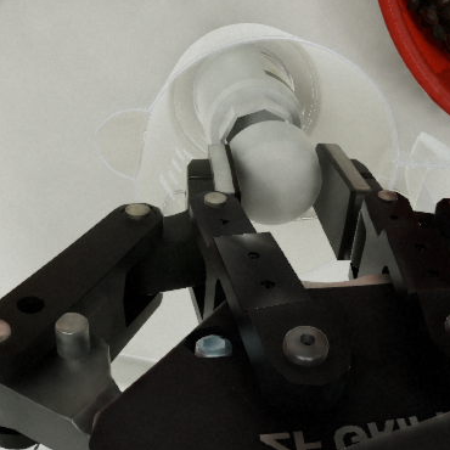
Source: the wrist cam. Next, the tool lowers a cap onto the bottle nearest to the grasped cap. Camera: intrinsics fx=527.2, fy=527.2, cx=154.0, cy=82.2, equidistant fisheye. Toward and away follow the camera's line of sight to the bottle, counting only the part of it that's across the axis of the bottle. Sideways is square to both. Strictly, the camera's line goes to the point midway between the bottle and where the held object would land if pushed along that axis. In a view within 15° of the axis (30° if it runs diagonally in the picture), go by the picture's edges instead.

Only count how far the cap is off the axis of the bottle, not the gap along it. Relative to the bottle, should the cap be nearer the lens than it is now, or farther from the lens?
Nearer

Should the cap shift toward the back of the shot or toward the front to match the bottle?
Toward the front

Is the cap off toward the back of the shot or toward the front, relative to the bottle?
Toward the back
